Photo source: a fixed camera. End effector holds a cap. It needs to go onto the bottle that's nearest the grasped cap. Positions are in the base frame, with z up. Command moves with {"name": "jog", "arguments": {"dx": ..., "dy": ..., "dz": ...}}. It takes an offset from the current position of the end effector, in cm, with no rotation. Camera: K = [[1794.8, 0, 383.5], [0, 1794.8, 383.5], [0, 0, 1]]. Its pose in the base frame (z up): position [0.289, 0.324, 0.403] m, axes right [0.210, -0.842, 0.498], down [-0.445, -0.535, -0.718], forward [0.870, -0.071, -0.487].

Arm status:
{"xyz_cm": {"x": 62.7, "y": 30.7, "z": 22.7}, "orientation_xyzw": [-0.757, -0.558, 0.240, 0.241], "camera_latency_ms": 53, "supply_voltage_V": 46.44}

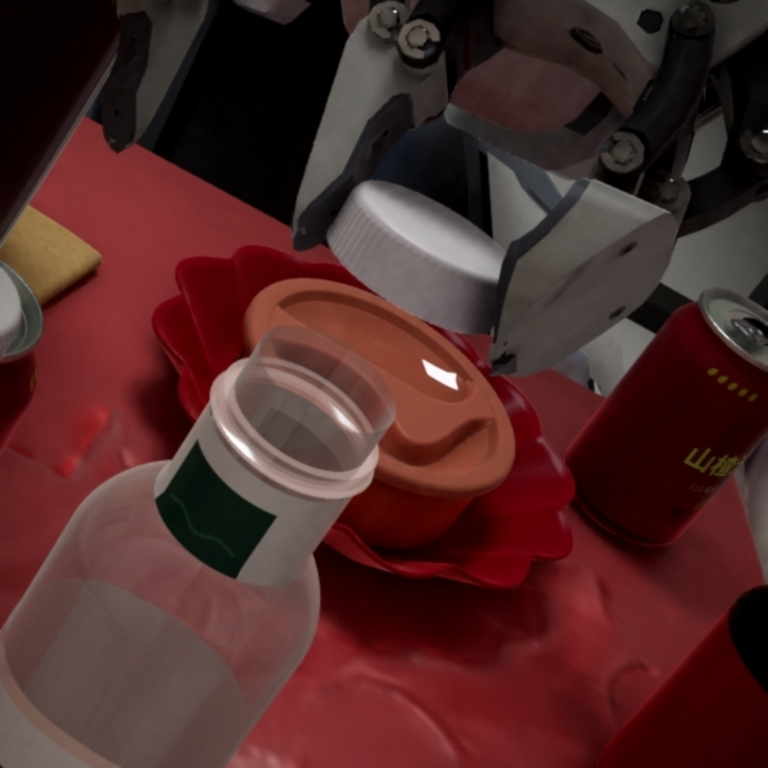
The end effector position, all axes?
{"x": 62.7, "y": 30.7, "z": 22.7}
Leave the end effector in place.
{"name": "jog", "arguments": {"dx": 0.0, "dy": 0.0, "dz": 0.0}}
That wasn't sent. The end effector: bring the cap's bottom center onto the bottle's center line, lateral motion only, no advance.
{"name": "jog", "arguments": {"dx": 0.1, "dy": 0.3, "dz": 0.0}}
